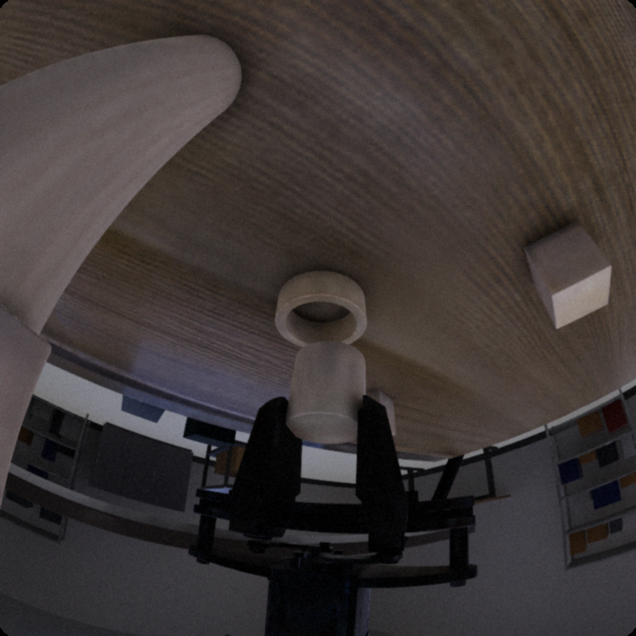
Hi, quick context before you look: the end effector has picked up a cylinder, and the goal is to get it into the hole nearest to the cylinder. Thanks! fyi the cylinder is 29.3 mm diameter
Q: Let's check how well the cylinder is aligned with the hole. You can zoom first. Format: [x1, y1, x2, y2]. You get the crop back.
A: [230, 290, 420, 480]
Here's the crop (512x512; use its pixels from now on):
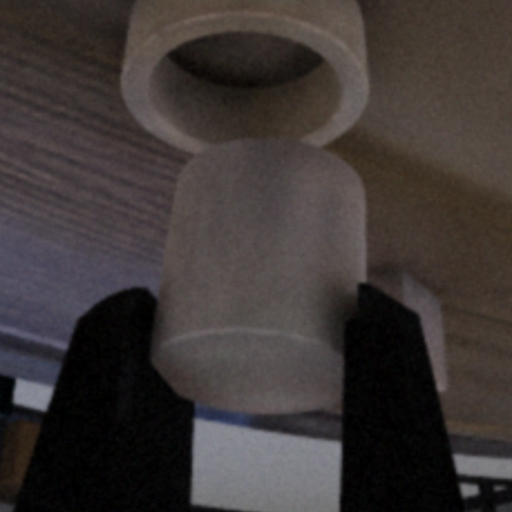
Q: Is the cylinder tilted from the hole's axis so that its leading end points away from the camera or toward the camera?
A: Away
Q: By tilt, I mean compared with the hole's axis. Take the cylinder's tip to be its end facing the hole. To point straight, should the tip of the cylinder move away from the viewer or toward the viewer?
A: toward
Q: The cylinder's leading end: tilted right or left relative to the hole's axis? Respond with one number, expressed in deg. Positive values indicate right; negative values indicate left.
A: +3
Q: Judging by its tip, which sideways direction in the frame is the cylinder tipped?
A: Right
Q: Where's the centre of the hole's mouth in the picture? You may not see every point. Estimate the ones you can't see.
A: (244, 97)
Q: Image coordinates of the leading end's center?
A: (270, 195)
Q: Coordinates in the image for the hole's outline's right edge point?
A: (341, 99)
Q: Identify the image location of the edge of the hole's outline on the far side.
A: (244, 150)
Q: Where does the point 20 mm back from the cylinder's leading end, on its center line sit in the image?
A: (261, 309)
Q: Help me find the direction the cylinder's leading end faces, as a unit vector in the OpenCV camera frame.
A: [0.09, -0.72, 0.69]
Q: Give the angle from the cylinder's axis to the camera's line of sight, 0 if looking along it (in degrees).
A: 54
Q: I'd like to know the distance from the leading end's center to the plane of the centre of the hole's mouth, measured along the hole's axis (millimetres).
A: 19.0
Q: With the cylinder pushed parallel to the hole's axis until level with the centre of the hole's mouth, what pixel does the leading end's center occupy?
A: (271, 98)
